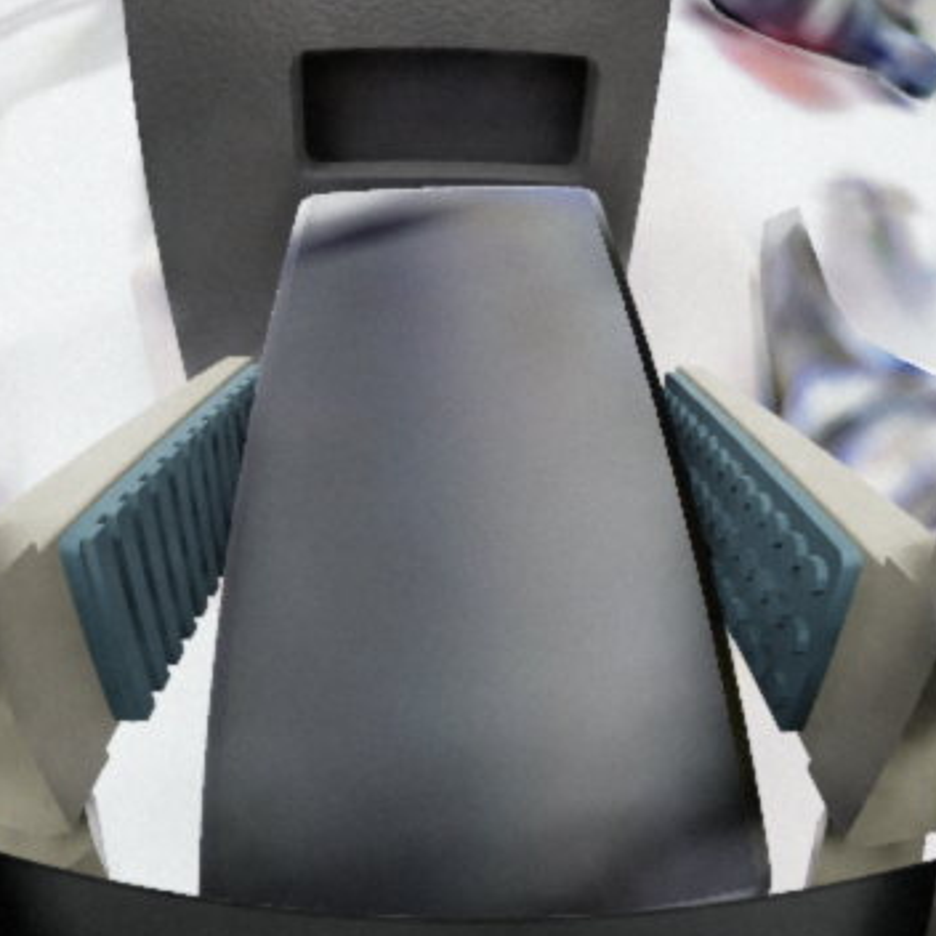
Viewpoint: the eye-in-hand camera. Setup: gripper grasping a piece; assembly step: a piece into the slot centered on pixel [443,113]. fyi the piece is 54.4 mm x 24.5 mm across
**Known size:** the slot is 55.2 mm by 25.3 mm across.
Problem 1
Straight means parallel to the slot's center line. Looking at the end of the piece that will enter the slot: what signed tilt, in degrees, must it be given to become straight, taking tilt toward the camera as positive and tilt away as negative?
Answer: -12°
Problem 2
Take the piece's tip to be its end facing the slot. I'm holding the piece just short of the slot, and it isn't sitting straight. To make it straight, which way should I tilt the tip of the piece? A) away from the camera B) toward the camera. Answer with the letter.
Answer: A
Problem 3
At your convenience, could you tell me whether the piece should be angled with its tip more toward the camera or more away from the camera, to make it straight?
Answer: Away
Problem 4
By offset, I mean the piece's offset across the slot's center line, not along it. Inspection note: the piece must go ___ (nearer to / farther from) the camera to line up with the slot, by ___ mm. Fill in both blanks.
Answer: Nearer to, 23.2 mm
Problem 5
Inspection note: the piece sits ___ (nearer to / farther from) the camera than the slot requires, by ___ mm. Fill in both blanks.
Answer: Farther from, 23.2 mm
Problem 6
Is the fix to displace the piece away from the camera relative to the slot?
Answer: No
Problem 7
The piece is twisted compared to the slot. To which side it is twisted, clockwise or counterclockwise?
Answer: Counterclockwise
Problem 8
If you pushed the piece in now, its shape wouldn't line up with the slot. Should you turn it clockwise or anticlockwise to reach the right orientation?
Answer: Turn it clockwise.
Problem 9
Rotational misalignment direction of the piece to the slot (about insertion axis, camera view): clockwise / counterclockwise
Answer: counterclockwise
